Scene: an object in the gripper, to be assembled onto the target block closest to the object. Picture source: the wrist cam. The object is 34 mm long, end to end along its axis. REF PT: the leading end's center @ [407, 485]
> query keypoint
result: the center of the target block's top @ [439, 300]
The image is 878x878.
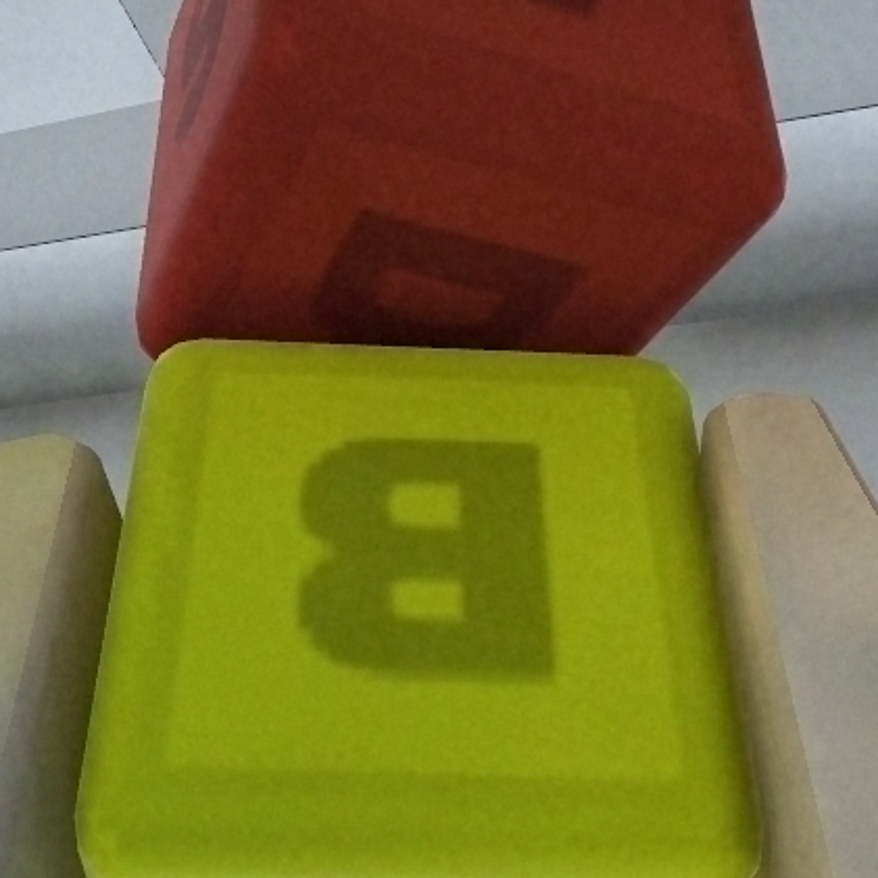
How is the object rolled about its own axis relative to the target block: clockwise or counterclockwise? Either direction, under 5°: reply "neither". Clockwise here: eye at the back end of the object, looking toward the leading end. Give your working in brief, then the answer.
Across its leading end, its midline runs from [177, 477] to [633, 494]
Matched to the target block, that would run from [185, 431] to [608, 535]
So it's rolled about 19° counterclockwise
Answer: Counterclockwise
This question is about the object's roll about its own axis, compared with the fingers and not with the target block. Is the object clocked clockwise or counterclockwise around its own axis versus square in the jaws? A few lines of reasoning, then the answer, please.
Across its leading end, its midline runs from [177, 477] to [633, 494]
Square in the fingers, that would run from [181, 496] to [637, 475]
So it's rolled about 8° clockwise
Answer: Clockwise
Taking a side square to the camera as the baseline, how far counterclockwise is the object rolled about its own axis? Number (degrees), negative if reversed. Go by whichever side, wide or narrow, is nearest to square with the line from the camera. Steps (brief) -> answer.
Across its leading end, its midline runs from [177, 477] to [633, 494]
Square to the camera, that would run from [178, 485] to [635, 486]
So it's rolled about 3° clockwise
Answer: -3
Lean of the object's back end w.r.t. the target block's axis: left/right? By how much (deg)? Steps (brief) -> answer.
Leading end at [407, 485]
20 mm back along its center line: [406, 744]
If it were straight, that would be at [409, 760]
The difference has a component of 2.5 px left
At about 15.8 px/mm, that's 2.5 / 15.8 = 0.2 mm
Its back end leans asin(0.2 / 20) = 1° that way, so its leading end points right
Answer: 1° left
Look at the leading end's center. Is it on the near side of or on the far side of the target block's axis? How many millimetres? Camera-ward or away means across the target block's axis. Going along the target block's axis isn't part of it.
15.1 mm to the far side
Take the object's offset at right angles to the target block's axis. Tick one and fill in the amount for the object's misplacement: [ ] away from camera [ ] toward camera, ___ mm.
Away from camera, 15.1 mm
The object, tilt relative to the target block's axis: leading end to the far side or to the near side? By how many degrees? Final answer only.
8° to the far side
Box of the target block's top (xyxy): [137, 61, 795, 460]
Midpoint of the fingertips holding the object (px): [407, 496]
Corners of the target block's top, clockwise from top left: [279, 61], [795, 210], [546, 460], [137, 376]
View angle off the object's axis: 54°
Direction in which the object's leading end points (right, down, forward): [0.00, -0.76, 0.65]
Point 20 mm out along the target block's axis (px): [447, 583]
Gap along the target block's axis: 5.4 mm
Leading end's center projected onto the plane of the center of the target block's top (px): [406, 421]
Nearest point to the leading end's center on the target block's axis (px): [441, 369]
